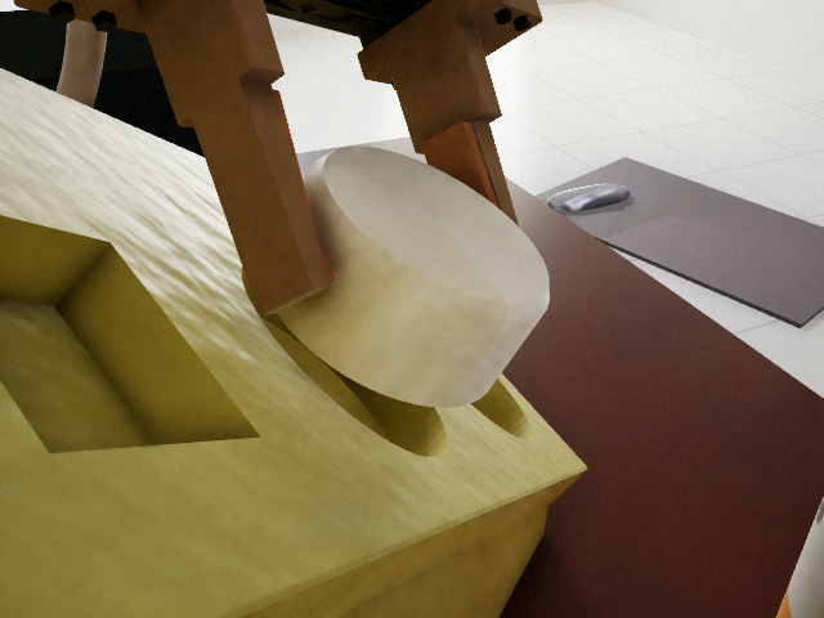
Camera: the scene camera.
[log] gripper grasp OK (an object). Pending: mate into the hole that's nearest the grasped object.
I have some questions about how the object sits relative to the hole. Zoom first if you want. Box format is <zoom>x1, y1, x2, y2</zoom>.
<zoom>70, 110, 510, 550</zoom>
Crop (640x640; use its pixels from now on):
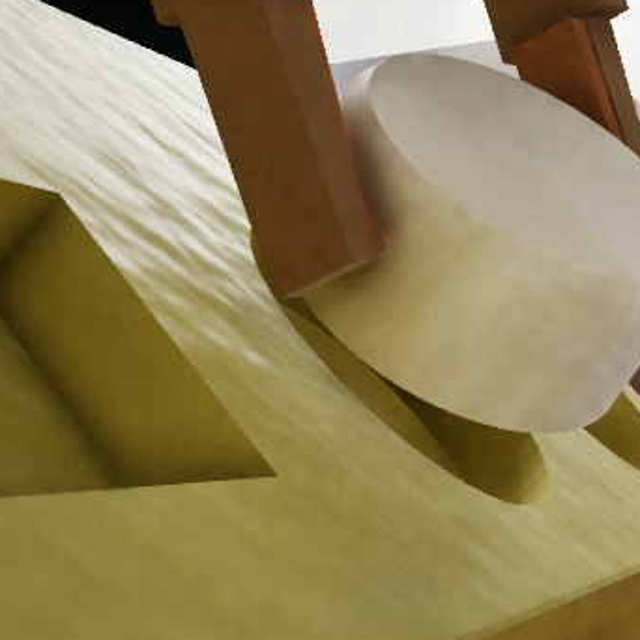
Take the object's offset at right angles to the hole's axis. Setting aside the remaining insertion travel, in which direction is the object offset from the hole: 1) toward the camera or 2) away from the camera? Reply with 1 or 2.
1
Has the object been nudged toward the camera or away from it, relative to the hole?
Toward it
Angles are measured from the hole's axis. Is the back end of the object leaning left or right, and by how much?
Left, 11°
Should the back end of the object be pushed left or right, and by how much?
Right, 11°
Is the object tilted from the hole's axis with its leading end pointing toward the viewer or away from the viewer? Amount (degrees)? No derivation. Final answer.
away, 18 deg
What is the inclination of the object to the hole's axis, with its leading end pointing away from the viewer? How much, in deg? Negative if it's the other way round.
18
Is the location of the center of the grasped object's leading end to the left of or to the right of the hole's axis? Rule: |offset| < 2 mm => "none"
none
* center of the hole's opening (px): (405, 354)
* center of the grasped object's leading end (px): (456, 296)
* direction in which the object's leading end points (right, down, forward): [-0.46, 0.75, 0.48]
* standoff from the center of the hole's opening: 12.3 mm
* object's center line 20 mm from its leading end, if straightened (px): (558, 191)
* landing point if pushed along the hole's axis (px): (395, 359)
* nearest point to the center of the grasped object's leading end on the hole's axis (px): (464, 293)
